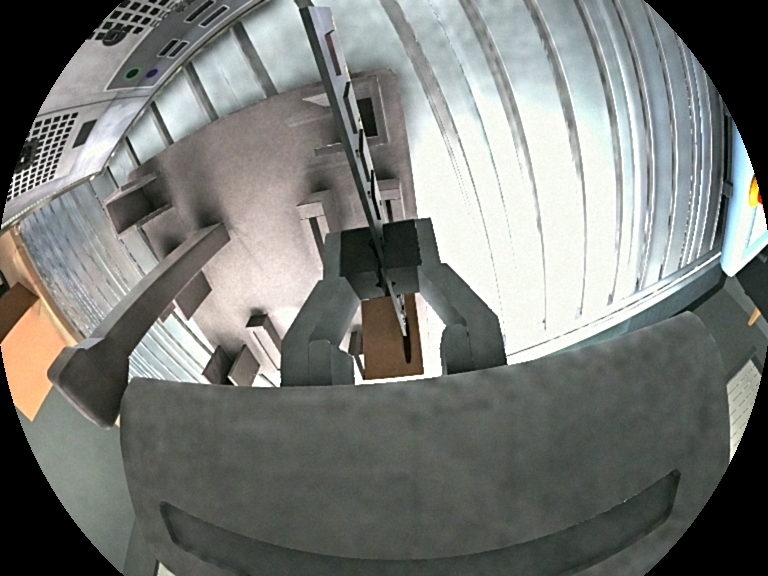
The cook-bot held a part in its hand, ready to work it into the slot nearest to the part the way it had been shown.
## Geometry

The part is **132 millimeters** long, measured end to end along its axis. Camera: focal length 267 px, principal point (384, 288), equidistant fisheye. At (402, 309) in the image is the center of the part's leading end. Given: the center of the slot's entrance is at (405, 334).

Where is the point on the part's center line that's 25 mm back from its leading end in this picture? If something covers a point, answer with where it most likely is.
(396, 286)
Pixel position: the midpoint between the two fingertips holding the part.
(381, 232)
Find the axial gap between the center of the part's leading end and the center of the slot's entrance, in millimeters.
7
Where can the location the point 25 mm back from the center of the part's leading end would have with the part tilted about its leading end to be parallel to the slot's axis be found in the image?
(397, 290)
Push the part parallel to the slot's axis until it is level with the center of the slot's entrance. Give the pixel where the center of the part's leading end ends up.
(403, 313)
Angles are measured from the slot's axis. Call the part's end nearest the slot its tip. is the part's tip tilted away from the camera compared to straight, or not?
no
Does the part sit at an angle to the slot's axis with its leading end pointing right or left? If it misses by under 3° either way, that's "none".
none
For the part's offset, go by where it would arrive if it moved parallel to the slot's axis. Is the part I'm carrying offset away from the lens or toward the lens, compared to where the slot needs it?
It's offset away from the lens.
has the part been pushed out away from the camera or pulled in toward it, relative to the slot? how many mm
pushed out away from the camera, 12 mm
